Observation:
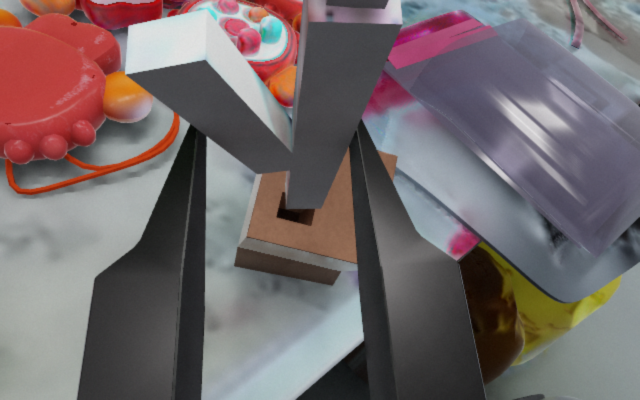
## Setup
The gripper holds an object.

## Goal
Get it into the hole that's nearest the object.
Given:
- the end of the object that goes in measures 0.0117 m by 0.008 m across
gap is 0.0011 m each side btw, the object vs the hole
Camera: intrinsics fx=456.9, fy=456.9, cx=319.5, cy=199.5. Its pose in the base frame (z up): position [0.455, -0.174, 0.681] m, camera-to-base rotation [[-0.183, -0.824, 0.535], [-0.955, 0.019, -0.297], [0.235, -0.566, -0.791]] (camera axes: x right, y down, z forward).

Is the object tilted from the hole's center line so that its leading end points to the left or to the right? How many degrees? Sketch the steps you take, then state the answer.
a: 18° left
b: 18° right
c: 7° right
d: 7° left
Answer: Leading end at (303, 196)
50 mm back along its center line: (323, 133)
If it were straight, that would be at (351, 153)
The difference has a component of 27.4 px to the left
At about 4.66 px/mm, that's 27.4 / 4.66 = 5.9 mm
Its tail end leans asin(5.9 / 50) = 7° that way, so its leading end points to the right
Answer: c
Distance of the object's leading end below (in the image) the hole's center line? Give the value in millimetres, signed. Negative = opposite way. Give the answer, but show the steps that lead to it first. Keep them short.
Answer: Leading end at (303, 196), hole at (296, 208)
Gap along the axis ≈ 32.0 mm
Pushed straight in, it lands at (286, 211)
Its miss has a component of 2.9 px toward the bottom of the picture
Scale that way ≈ 2.6 px/mm
Offset = 2.9 / 2.6 = 1.1 mm
Answer: 1.1
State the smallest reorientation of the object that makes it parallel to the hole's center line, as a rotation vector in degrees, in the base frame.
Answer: [6, -5, 3]
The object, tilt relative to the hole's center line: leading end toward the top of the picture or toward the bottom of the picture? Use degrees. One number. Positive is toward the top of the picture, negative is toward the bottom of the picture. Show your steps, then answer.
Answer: Leading end at (303, 196)
50 mm back along its center line: (323, 133)
If it were straight, that would be at (351, 153)
The difference has a component of 18.5 px toward the top of the picture
At about 4.65 px/mm, that's 18.5 / 4.65 = 4.0 mm
Its tail end leans asin(4.0 / 50) = 5° that way, so its leading end points toward the bottom of the picture
Answer: -5
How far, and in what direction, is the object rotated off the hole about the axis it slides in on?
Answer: 14 degrees counterclockwise
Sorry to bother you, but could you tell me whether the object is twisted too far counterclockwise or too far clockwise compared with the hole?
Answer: Counterclockwise
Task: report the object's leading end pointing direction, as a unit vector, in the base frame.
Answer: [0.33, -0.17, -0.93]
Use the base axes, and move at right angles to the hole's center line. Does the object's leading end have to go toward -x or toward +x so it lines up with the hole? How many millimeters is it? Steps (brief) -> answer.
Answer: Move to the right ≈ 4.1 mm, along [-0.09, -1.00, 0.02]
Move toward the bottom of the picture ≈ -1.1 mm, along [-0.91, 0.07, -0.42]
x: 4.1 × -0.09 + -1.1 × -0.91 = 0.6 mm
Answer: 0.6 mm +x
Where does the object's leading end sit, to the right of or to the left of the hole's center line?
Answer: left
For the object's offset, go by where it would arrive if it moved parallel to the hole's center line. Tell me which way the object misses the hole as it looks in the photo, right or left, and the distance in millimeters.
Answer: Left, 4.1 millimeters
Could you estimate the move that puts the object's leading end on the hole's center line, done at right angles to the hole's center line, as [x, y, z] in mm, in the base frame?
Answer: [0.7, -4.2, 0.6]
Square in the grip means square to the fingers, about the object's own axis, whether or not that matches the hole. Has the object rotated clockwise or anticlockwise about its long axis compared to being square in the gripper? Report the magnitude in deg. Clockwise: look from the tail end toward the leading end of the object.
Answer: 1° clockwise
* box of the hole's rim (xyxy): [276, 191, 316, 226]
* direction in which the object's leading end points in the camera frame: [-0.12, 0.25, 0.96]
